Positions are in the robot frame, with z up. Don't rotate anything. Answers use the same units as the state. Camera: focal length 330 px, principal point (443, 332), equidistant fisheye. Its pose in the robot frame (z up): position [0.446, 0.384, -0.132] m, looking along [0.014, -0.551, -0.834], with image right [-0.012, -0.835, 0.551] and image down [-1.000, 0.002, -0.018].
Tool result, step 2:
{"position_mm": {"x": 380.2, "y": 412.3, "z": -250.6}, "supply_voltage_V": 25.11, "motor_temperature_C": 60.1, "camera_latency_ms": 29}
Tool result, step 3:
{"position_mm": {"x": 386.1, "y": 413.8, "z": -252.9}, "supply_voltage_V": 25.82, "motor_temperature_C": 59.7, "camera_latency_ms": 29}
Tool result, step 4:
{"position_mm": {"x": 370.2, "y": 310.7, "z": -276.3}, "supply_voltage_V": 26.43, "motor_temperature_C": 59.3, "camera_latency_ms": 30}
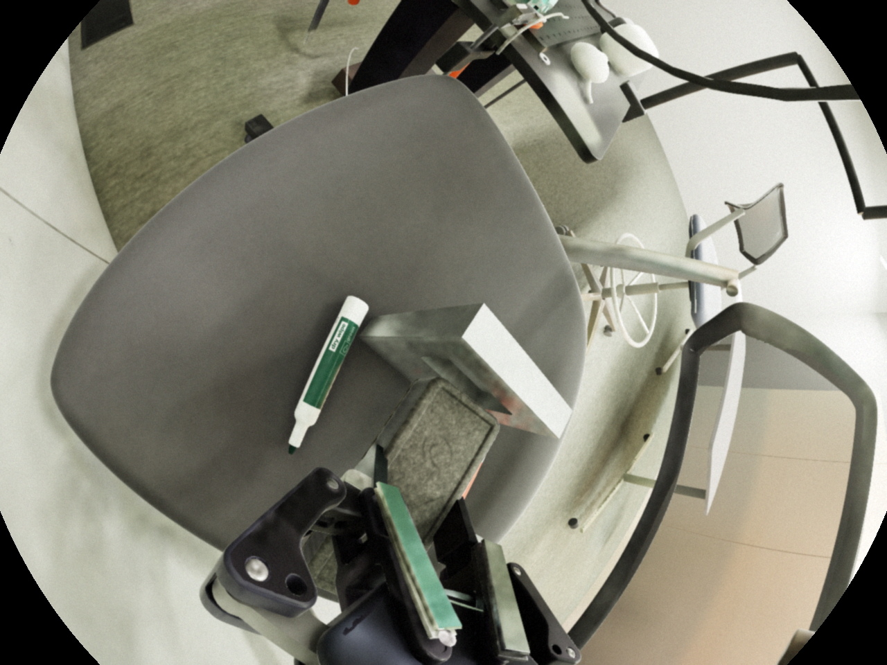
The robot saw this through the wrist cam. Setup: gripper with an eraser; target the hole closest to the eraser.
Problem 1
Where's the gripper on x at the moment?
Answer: 370.2

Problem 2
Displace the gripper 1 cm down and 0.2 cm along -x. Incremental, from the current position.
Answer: {"x": -2.0, "y": 0.0, "z": -10.0}

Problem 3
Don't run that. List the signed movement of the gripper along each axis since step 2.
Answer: {"x": -10.0, "y": -101.6, "z": -25.7}
